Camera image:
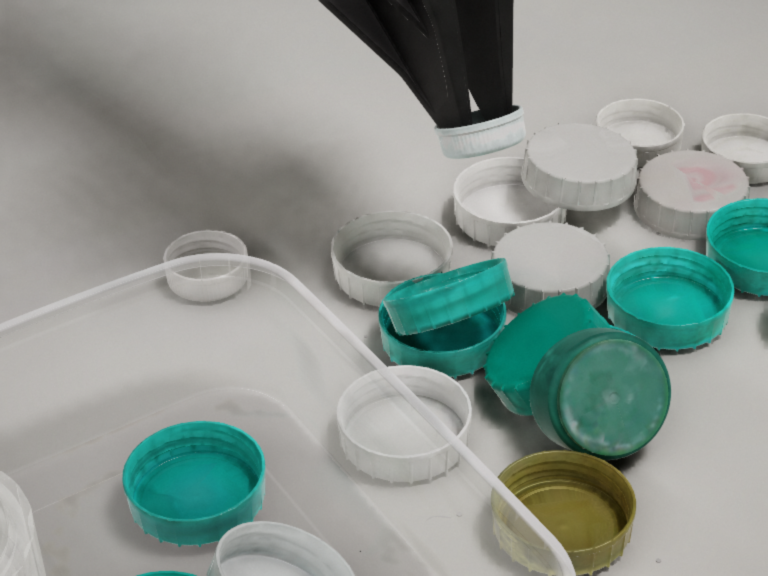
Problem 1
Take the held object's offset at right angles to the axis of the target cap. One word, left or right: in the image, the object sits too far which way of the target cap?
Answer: right

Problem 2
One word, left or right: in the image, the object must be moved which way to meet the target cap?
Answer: left

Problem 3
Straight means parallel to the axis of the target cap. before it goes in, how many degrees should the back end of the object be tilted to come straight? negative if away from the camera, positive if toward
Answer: -8°

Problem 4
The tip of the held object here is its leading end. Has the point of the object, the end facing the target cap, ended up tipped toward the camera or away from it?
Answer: Away from it

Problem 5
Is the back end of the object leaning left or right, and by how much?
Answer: Right, 5°

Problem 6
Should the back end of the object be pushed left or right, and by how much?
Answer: Left, 5°
